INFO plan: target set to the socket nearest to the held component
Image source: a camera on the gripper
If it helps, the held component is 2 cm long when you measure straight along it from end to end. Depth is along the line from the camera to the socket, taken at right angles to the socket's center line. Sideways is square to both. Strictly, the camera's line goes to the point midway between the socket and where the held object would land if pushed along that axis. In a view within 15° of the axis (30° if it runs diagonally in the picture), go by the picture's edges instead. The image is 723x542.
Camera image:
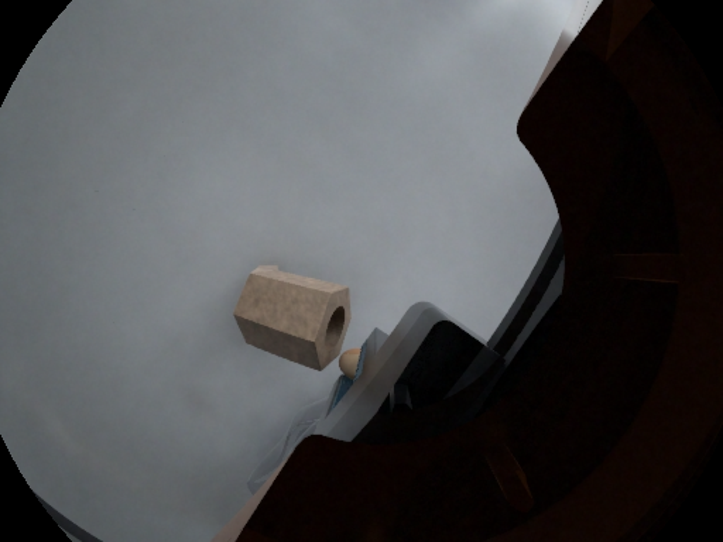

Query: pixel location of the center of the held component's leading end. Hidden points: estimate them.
(339, 358)

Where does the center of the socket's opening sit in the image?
(335, 328)

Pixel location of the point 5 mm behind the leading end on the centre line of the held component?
(351, 362)

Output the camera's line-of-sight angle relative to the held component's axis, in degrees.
71 degrees

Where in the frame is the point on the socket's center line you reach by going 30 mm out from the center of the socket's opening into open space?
(414, 347)

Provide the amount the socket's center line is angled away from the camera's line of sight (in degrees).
70 degrees

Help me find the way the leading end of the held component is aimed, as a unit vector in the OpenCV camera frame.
[-0.93, -0.18, 0.33]

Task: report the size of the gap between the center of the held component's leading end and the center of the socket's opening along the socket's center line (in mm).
3.0 mm

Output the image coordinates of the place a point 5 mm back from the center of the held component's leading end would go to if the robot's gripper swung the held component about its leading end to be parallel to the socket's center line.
(351, 362)

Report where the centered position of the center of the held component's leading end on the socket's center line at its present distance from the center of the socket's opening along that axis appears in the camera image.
(342, 330)

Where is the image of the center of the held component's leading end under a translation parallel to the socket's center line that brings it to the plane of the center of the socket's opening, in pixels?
(332, 356)

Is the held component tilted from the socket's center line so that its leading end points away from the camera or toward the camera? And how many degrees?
away, 2 degrees

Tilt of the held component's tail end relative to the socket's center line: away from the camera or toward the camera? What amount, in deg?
toward, 2 degrees

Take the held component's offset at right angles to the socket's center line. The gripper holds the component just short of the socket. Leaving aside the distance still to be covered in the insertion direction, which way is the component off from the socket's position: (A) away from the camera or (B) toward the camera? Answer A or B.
A

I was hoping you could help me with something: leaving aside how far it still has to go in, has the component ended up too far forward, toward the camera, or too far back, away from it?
back
